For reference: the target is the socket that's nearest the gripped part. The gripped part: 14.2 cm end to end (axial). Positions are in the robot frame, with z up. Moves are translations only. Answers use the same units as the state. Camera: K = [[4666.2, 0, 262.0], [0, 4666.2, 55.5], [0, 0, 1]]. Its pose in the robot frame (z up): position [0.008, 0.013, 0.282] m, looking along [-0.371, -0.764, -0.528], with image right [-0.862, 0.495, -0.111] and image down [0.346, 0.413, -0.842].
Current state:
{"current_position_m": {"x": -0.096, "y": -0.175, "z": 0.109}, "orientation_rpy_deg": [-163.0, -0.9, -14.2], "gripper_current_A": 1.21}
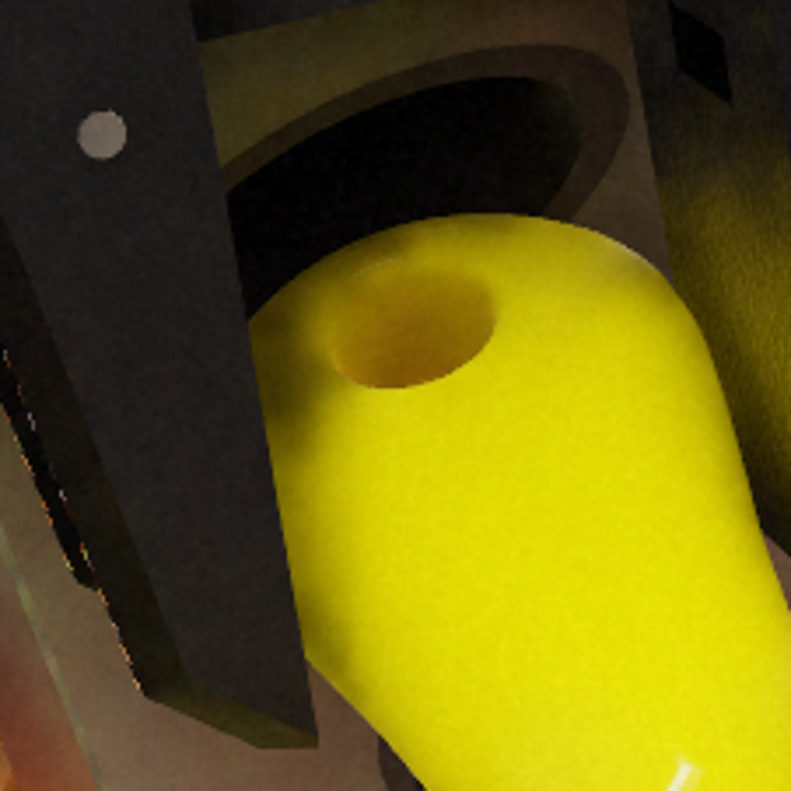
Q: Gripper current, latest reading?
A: 1.21 A
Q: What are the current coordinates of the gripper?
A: {"x": -0.096, "y": -0.175, "z": 0.109}
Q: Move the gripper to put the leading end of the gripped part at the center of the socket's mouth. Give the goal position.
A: {"x": -0.096, "y": -0.177, "z": 0.111}
